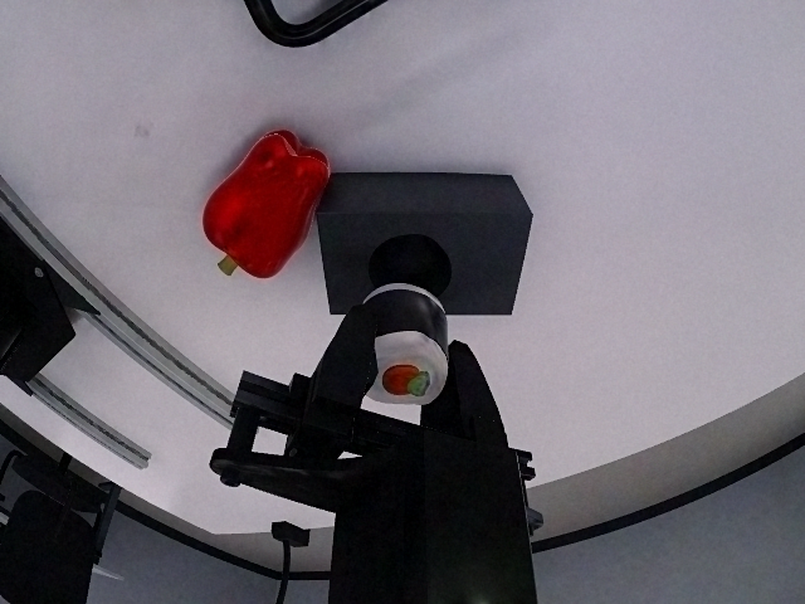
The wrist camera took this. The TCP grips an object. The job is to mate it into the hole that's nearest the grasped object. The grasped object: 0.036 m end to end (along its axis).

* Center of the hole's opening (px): (411, 271)
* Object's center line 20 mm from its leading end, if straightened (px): (403, 353)
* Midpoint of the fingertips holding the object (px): (399, 343)
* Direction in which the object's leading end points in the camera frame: [0.01, -0.65, 0.76]
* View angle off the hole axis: 37°
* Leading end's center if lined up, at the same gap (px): (412, 312)
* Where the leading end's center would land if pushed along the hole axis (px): (403, 273)
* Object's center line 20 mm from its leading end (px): (403, 353)
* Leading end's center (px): (403, 315)
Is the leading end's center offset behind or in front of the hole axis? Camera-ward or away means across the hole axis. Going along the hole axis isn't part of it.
Behind
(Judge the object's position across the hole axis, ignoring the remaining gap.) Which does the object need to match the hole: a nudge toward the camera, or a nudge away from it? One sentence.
It needs a nudge toward the camera.
